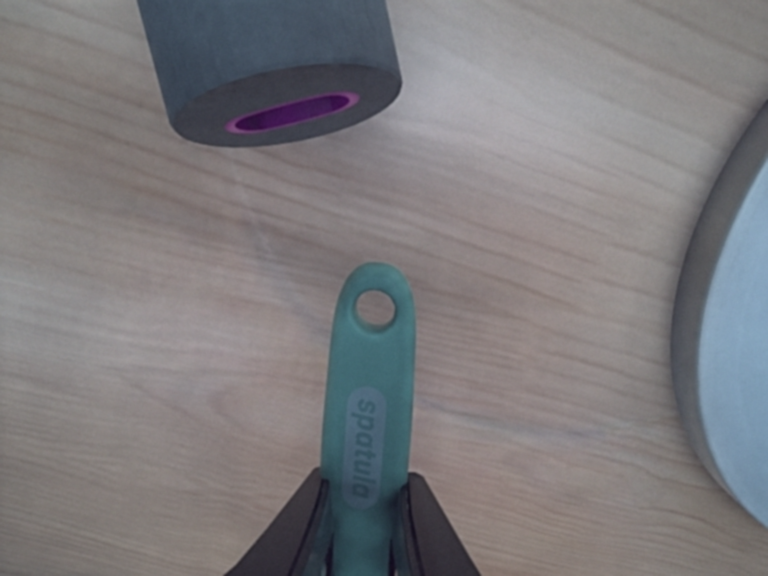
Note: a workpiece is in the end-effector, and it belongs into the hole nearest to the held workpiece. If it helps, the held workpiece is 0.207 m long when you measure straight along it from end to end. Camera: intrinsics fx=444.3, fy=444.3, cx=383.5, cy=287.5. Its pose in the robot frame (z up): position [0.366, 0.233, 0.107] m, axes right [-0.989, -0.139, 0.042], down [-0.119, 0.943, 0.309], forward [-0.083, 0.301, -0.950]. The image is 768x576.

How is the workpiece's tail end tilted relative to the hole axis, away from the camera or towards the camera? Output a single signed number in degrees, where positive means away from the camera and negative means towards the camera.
7
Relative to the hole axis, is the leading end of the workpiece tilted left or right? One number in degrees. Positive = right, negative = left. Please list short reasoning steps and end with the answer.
Leading end at (378, 262)
50 mm back along its center line: (362, 509)
If it were straight, that would be at (436, 521)
The difference has a component of 71.2 px left
At about 5.17 px/mm, that's 71.2 / 5.17 = 13.8 mm
Its tail end leans asin(13.8 / 50) = 16° that way, so its leading end points right
Answer: 16
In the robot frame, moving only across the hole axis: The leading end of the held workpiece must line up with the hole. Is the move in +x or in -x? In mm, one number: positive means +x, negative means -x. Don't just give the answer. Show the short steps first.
Move right ≈ -8.3 mm, along [-0.94, -0.33, -0.08]
Move away from the camera ≈ -6.9 mm, along [0.00, 0.22, -0.98]
x: -8.3 × -0.94 + -6.9 × 0.0 = 7.8 mm
Answer: 7.8
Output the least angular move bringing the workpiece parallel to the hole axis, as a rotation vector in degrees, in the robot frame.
[7, -1, 16]
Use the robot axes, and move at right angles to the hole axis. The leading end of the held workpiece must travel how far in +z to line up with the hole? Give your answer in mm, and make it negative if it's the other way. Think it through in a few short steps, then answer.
Move right ≈ -8.3 mm, along [-0.94, -0.33, -0.08]
Move away from the camera ≈ -6.9 mm, along [0.00, 0.22, -0.98]
z: -8.3 × -0.08 + -6.9 × -0.98 = 7.4 mm
Answer: 7.4
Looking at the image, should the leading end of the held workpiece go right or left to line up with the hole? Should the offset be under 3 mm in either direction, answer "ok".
Left
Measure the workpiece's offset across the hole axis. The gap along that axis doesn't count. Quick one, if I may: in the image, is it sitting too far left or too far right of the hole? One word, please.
right
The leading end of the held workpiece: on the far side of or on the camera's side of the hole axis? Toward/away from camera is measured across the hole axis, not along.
Far side
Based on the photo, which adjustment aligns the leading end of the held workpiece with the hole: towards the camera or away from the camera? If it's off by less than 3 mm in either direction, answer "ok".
Towards
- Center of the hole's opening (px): (292, 113)
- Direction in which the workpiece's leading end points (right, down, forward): [0.07, -0.98, -0.21]
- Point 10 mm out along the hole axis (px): (307, 178)
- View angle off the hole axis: 73 degrees
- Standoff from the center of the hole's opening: 25.5 mm
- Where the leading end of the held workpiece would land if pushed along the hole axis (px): (345, 115)
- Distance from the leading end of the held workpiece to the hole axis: 10.8 mm
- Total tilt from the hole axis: 17 degrees
